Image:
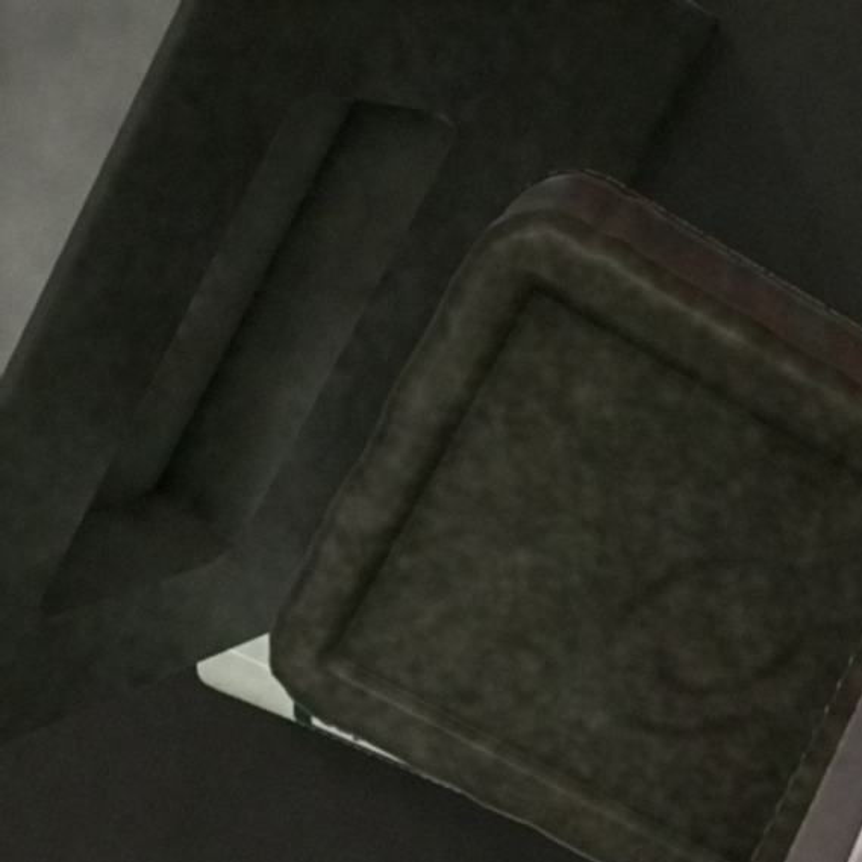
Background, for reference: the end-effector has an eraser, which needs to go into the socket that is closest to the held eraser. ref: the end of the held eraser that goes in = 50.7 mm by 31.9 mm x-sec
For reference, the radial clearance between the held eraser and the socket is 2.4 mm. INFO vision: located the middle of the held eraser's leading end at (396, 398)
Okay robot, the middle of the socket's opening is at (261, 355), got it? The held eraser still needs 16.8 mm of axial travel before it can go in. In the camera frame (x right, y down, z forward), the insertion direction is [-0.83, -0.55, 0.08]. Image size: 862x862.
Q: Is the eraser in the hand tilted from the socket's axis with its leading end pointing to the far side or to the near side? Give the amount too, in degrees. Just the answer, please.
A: Near side, 14.8°
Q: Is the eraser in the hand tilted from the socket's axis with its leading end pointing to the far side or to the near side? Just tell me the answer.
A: Near side
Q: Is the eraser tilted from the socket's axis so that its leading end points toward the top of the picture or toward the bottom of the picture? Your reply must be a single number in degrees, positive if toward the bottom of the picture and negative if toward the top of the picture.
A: 5.0
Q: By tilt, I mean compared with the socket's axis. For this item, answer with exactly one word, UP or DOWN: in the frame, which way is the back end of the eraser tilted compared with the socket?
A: UP
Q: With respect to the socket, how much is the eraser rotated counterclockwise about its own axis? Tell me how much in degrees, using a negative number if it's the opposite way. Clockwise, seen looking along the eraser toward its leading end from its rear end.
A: 1.2
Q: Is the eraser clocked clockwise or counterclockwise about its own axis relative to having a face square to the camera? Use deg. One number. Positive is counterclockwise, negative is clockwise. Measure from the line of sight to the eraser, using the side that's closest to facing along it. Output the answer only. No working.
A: 17.1
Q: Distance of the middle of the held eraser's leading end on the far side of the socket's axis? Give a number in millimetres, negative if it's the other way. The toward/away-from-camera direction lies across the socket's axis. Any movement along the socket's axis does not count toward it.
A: -10.4
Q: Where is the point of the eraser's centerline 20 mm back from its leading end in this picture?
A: (590, 505)
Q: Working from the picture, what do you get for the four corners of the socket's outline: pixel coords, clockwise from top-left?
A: (301, 83), (466, 118), (231, 558), (29, 623)
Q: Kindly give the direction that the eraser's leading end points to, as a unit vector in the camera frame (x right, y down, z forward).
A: [-0.86, -0.48, -0.18]
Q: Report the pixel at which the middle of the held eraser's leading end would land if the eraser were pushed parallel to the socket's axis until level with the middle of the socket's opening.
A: (246, 298)
